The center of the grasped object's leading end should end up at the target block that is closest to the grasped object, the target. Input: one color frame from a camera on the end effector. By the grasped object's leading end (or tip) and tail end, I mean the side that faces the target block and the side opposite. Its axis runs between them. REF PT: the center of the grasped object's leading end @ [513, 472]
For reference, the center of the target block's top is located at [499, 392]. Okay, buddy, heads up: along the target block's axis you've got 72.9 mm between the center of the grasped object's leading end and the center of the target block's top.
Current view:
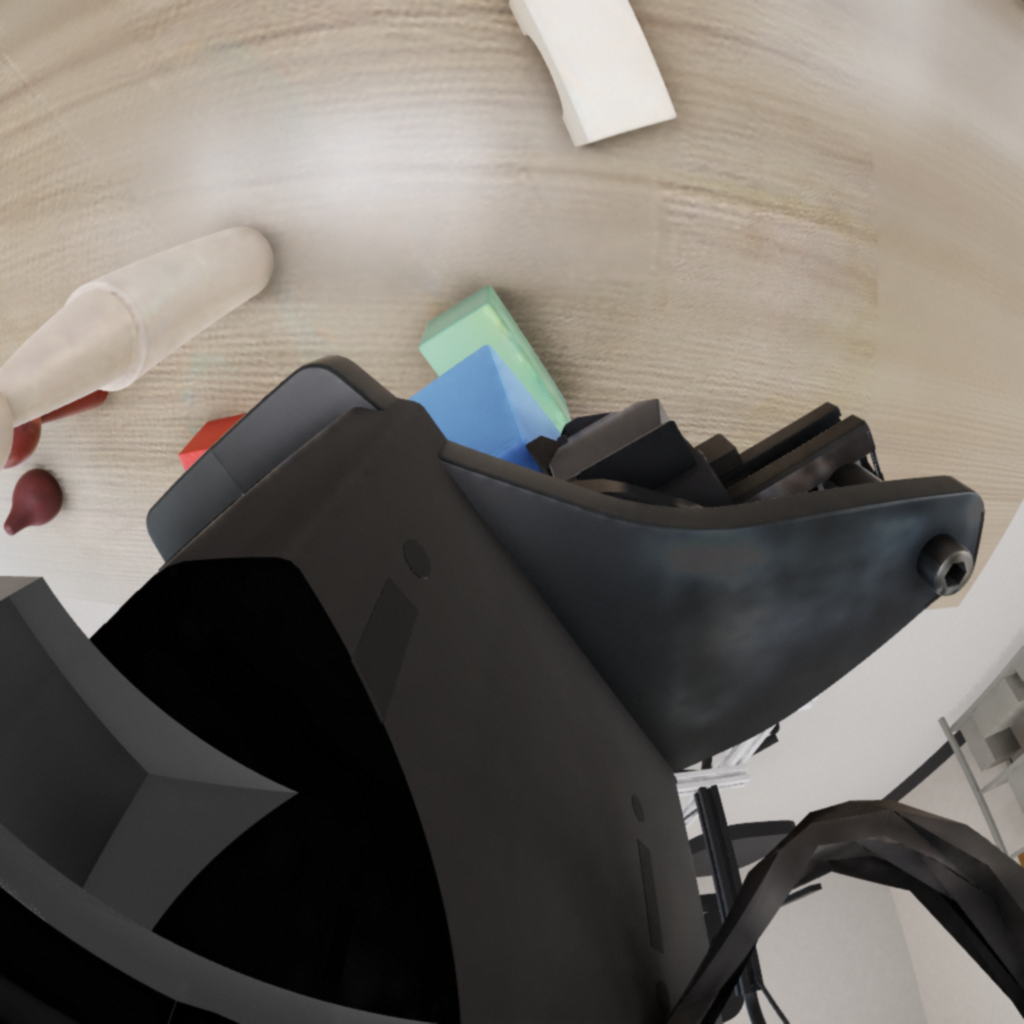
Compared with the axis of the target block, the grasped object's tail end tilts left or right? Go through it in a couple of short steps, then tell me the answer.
Leading end at [513, 472]
10 mm back along its center line: [523, 505]
If it were straight, that would be at [515, 499]
The difference has a component of 7.9 px right
At about 5.08 px/mm, that's 7.9 / 5.08 = 1.6 mm
Its tail end leans asin(1.6 / 10) = 9° that way, so its leading end points left
Answer: right
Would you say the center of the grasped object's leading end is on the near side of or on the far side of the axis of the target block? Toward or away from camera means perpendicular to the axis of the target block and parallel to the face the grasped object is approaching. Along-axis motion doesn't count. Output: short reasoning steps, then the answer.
Leading end at [513, 472], target block at [499, 392]
Gap along the axis ≈ 72.9 mm
Pushed straight on, it lands at [504, 355]
Its miss has a component of 35.9 px to the near side
Scale that way ≈ 2.73 px/mm
Offset = 35.9 / 2.73 = 13.2 mm
Answer: near side
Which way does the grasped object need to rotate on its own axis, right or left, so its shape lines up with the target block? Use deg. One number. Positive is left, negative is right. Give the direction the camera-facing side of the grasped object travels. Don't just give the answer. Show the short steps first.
Across its leading end, its midline runs from [459, 505] to [570, 438]
Matched to the target block, that would run from [458, 504] to [570, 439]
So it's rolled about 1° left
Answer: -1
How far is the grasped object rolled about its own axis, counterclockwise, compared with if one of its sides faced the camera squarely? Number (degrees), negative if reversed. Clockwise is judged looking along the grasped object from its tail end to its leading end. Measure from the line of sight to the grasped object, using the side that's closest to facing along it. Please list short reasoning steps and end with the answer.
Across its leading end, its midline runs from [459, 505] to [570, 438]
Square to the camera, that would run from [449, 492] to [576, 453]
So it's rolled about 19° counterclockwise
Answer: 19
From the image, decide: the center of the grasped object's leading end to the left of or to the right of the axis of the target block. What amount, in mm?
right, 2.4 mm
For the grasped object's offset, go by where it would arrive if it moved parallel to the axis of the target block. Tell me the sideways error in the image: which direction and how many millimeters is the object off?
Right, 2.4 mm
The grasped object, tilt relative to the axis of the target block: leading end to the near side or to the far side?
near side
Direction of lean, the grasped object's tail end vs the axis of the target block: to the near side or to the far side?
far side
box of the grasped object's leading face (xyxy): [370, 336, 621, 566]
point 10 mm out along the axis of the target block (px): [500, 404]
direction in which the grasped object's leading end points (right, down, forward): [-0.20, -0.70, 0.69]
